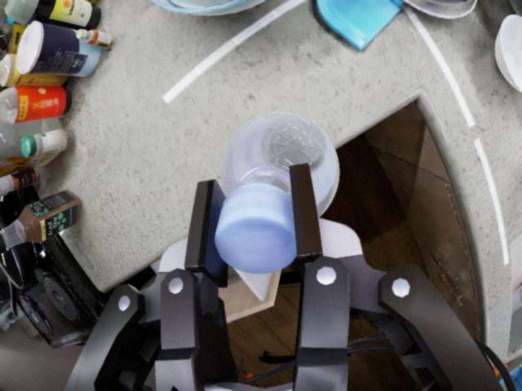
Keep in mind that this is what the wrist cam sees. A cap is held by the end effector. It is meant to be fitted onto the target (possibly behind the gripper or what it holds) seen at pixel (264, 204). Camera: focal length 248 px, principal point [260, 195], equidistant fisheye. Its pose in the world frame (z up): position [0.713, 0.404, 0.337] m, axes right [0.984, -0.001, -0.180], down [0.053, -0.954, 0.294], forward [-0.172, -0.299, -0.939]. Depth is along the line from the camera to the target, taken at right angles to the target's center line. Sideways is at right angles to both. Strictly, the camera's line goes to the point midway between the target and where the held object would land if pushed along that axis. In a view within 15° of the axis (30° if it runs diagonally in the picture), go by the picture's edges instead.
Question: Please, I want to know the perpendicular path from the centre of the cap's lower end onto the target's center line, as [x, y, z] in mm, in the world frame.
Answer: [1.3, 2.7, 0.0]

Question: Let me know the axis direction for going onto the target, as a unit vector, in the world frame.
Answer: [0.00, 0.00, -1.00]

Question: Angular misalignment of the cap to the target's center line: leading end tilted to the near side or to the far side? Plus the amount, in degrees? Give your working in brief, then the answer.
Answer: Leading end at [259, 215]
10 mm back along its center line: [257, 232]
If it were straight, that would be at [254, 225]
The difference has a component of 5.2 px to the far side
At about 2.43 px/mm, that's 5.2 / 2.43 = 2.1 mm
Its tail end leans asin(2.1 / 10) = 12° that way, so its leading end points to the near side
=> Near side, 12°

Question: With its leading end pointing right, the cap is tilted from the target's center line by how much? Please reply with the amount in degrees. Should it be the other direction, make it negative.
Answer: -13

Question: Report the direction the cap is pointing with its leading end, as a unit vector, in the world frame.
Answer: [-0.11, 0.29, -0.95]

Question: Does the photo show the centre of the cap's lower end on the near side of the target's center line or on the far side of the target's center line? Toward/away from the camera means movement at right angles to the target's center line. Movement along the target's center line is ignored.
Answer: Far side
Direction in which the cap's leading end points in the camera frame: [0.06, -0.56, 0.83]
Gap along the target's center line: 6.0 mm
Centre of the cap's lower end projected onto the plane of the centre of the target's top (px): [262, 209]
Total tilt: 18°
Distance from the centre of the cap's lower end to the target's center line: 2.9 mm
